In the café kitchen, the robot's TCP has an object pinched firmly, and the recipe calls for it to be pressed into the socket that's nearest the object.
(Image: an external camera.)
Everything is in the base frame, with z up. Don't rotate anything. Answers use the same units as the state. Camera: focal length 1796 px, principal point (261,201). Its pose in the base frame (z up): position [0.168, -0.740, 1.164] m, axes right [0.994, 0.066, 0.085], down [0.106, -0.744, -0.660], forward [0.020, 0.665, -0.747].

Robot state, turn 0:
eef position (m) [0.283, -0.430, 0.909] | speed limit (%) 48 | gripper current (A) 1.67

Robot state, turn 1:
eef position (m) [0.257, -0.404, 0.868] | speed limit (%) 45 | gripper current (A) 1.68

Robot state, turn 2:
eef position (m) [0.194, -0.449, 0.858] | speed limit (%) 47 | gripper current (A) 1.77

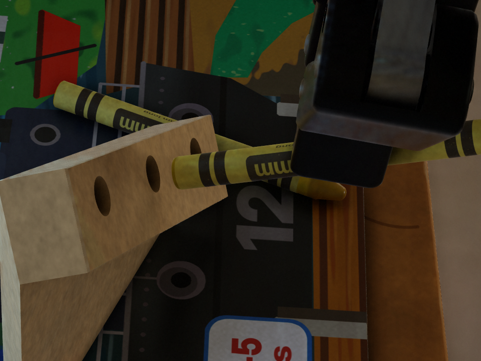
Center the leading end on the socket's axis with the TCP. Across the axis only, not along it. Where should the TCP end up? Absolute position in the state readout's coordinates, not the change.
[0.194, -0.448, 0.859]
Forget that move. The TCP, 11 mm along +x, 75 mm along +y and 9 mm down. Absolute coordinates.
[0.205, -0.374, 0.849]
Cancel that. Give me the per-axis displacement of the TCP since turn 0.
[-0.089, -0.019, -0.051]
